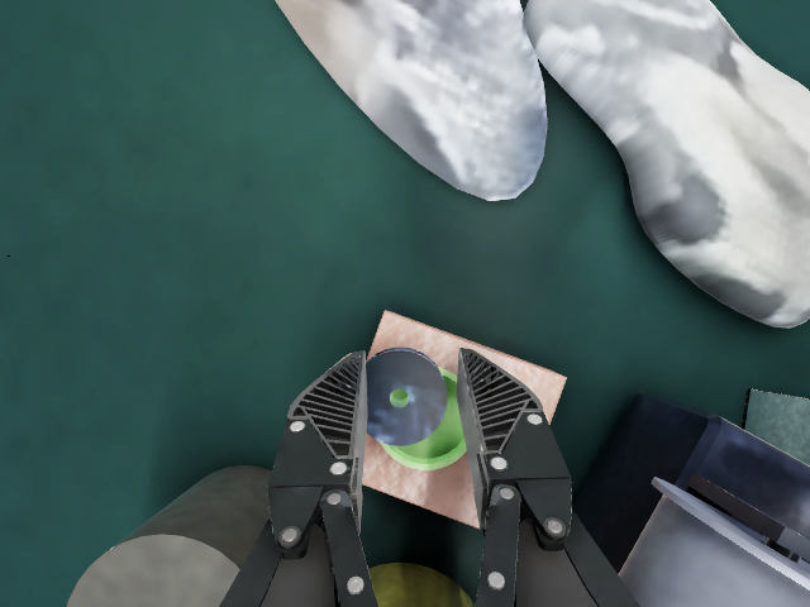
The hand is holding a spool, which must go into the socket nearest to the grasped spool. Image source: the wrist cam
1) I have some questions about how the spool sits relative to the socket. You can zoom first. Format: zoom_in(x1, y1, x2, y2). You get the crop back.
zoom_in(240, 240, 530, 530)
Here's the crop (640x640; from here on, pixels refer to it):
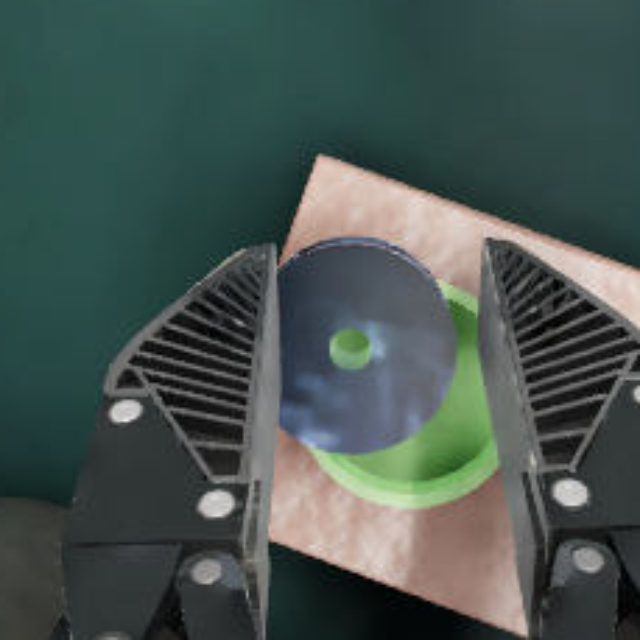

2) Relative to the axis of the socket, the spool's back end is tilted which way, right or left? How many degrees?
1.0 degrees right

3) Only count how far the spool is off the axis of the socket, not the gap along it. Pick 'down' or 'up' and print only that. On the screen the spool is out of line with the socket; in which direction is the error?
up

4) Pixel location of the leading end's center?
(353, 334)

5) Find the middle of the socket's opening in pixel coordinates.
(409, 392)

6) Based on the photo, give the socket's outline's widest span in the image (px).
206

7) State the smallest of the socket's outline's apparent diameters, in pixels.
202

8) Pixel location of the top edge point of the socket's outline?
(409, 289)

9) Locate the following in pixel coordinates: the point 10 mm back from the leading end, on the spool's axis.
(351, 344)

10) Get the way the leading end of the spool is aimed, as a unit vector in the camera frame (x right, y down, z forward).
[0.02, -0.02, 1.00]

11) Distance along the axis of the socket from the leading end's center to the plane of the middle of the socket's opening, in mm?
Can't tell exactly from nearly end-on: roughly 0 to 21 mm. A side view would settle it.

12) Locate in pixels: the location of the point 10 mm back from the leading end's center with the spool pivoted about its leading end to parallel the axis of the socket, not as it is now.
(350, 342)

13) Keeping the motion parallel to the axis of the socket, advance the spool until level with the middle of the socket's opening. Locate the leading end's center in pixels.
(354, 327)

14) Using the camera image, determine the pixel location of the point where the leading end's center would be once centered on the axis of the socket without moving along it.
(409, 401)
